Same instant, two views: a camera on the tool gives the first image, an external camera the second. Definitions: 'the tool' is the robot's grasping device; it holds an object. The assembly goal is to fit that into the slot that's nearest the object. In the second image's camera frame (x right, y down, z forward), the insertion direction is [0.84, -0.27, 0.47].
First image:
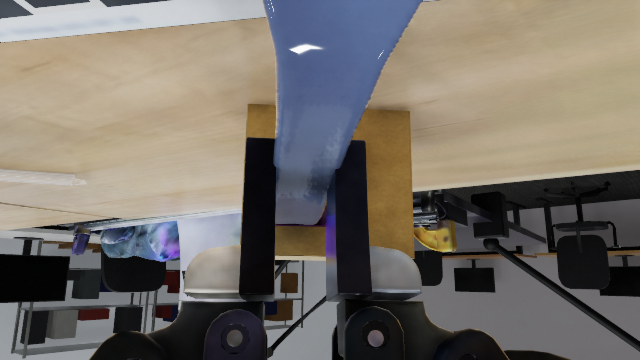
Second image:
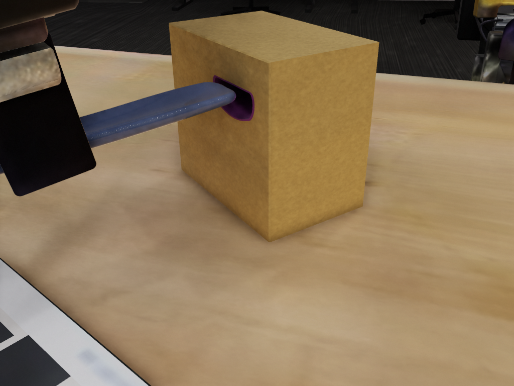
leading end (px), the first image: (293, 220)
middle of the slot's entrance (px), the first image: (296, 211)
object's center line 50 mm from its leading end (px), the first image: (301, 181)
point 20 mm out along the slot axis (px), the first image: (298, 202)
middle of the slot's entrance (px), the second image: (232, 100)
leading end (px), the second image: (229, 90)
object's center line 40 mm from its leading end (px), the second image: (111, 127)
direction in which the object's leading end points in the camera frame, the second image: [0.84, -0.35, 0.42]
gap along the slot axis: 1.6 mm
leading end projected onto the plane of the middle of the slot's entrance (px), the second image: (233, 89)
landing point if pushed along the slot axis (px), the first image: (293, 221)
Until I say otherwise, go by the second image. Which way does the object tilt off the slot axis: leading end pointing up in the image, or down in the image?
up
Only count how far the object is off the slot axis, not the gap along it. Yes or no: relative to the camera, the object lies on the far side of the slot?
No
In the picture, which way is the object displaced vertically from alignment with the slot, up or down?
Up
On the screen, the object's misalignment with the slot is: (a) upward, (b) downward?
(a) upward
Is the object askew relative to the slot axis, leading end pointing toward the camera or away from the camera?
toward
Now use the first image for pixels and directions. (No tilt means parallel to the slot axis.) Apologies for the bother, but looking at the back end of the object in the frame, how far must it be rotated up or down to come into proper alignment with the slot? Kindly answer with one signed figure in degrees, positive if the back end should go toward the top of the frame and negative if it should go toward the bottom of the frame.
-5°
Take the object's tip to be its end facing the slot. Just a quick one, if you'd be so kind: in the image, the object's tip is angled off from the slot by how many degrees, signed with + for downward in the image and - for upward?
+5°
